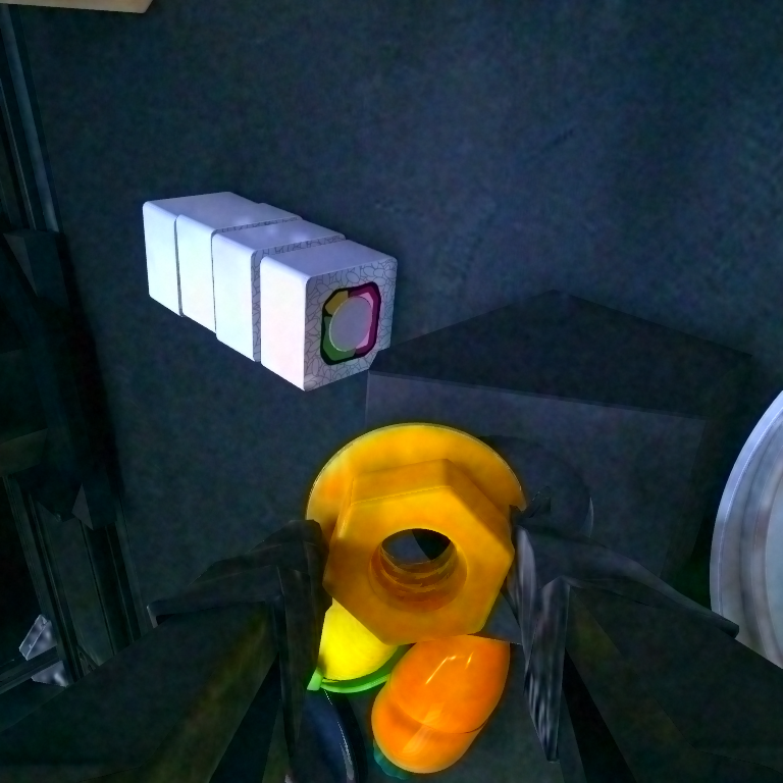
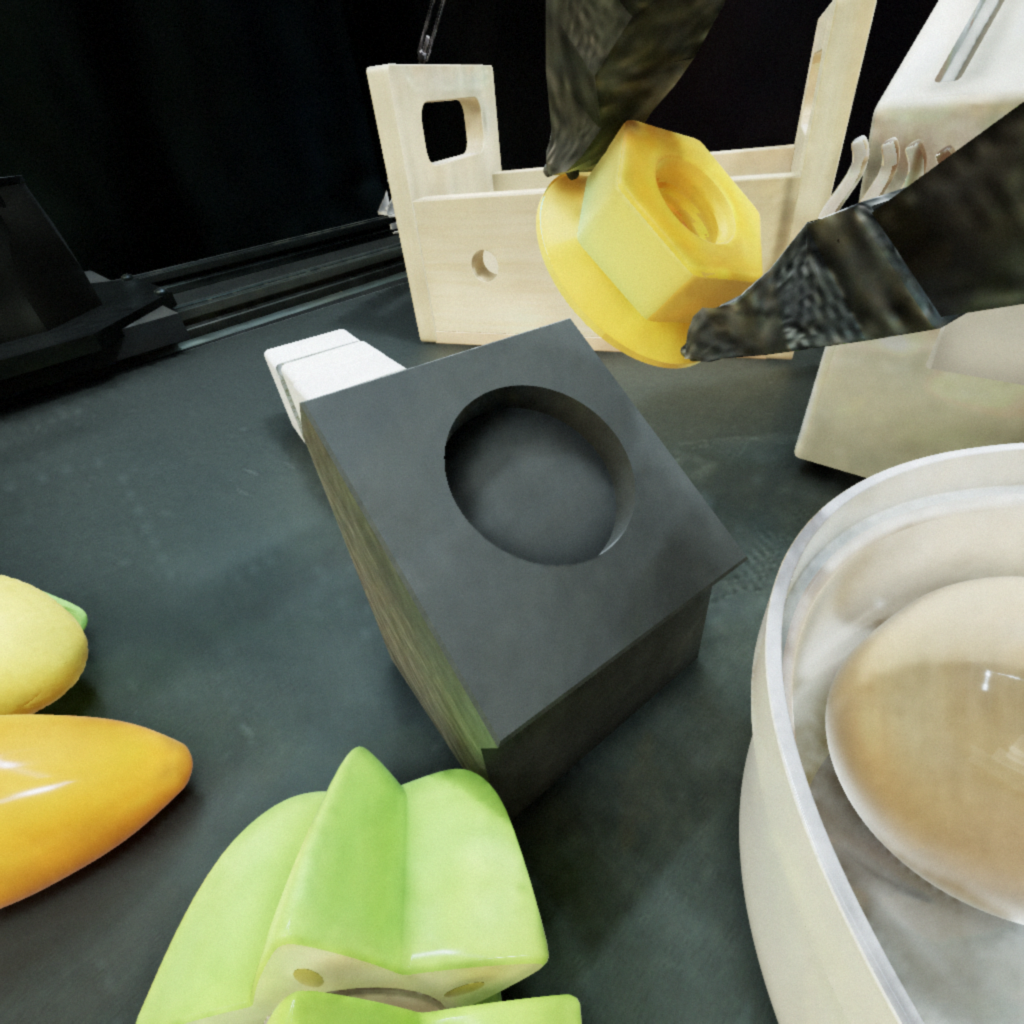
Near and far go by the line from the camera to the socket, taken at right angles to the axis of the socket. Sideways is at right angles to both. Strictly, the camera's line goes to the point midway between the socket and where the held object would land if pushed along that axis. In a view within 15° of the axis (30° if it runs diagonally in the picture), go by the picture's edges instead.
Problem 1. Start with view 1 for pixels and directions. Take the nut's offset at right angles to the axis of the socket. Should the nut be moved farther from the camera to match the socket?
Yes
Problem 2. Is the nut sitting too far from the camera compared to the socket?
No
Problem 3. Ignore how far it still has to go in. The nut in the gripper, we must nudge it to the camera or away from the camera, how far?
Away from the camera, 15 mm.
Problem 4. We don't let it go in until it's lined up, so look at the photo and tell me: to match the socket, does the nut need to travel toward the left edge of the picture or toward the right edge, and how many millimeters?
Toward the right edge, 14 mm
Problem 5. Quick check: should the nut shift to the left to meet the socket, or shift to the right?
It should shift to the right.
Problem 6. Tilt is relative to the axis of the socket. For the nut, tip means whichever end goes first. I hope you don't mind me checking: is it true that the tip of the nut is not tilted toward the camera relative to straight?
Yes
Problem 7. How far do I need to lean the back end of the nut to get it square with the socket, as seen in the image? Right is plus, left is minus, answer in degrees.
-8°
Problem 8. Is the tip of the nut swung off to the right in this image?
No.
